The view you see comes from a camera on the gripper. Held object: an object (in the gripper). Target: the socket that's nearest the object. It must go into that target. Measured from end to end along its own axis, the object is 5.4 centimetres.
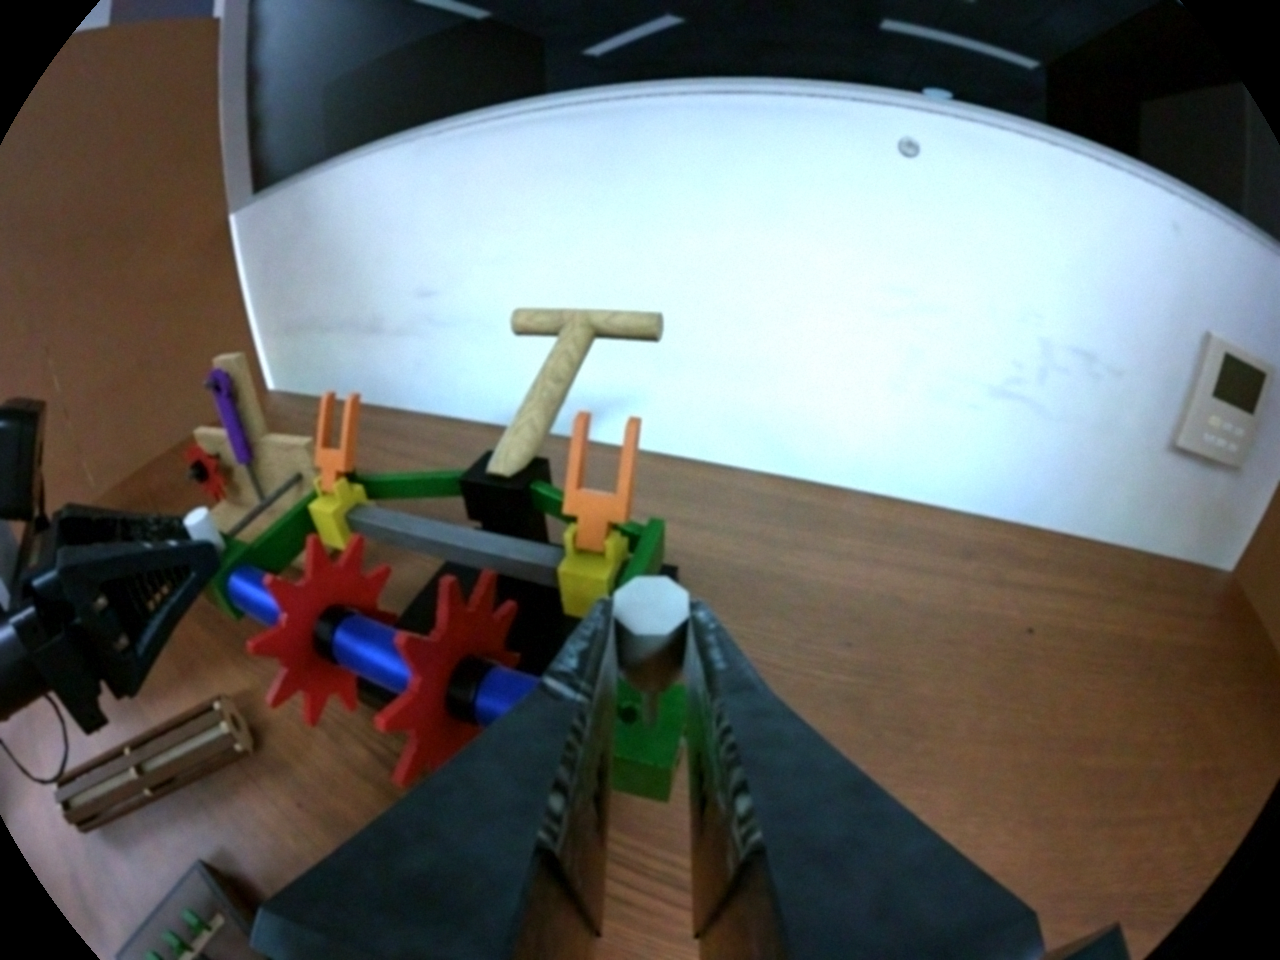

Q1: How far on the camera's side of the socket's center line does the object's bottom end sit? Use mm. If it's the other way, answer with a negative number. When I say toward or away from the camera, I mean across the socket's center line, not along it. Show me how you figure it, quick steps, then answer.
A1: Bottom at (650, 725), socket at (628, 713)
Gap along the axis ≈ 3.5 mm
Pushed straight in, it lands at (650, 731)
Its miss has a component of 18.9 px toward the camera
Scale that way ≈ 3.0 px/mm
Offset = 18.9 / 3.0 = 6.3 mm
Answer: 6.3
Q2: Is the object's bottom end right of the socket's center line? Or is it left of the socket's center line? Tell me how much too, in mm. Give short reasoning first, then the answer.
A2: Bottom at (650, 725), socket at (628, 713)
Gap along the axis ≈ 3.5 mm
Pushed straight in, it lands at (650, 731)
Its miss has a component of 21.3 px right
Scale that way ≈ 3.6 px/mm
Offset = 21.3 / 3.6 = 5.9 mm
Answer: 5.9 mm right
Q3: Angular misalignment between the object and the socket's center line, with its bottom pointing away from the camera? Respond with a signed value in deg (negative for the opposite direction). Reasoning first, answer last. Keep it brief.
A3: Bottom at (650, 725)
50 mm back along its center line: (651, 616)
If it were straight, that would be at (651, 600)
The difference has a component of 15.1 px toward the camera
At about 3.74 px/mm, that's 15.1 / 3.74 = 4.0 mm
Its top leans asin(4.0 / 50) = 5° that way, so its bottom points away from the camera
Answer: 5
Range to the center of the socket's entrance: 14.6 cm
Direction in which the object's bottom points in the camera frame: [0.01, 0.80, 0.60]
